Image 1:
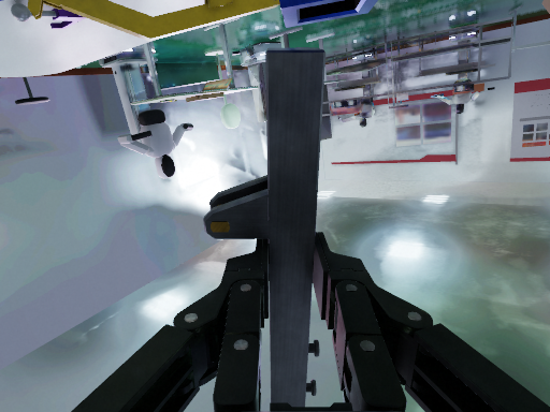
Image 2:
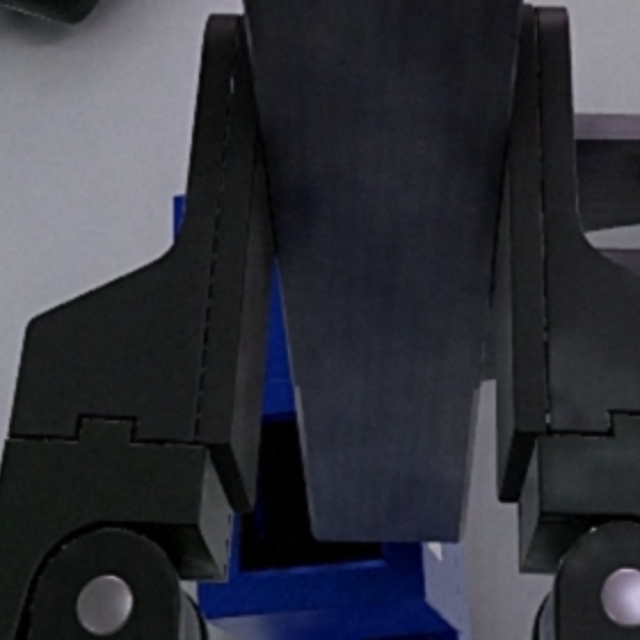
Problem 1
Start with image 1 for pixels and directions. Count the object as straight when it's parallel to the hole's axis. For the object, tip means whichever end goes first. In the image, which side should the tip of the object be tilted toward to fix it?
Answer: Left

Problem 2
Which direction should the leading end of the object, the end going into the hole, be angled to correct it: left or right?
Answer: left

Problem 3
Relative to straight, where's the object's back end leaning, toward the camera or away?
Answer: It's leaning away from the camera.

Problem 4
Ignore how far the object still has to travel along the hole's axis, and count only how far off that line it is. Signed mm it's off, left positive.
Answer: 13.4 mm
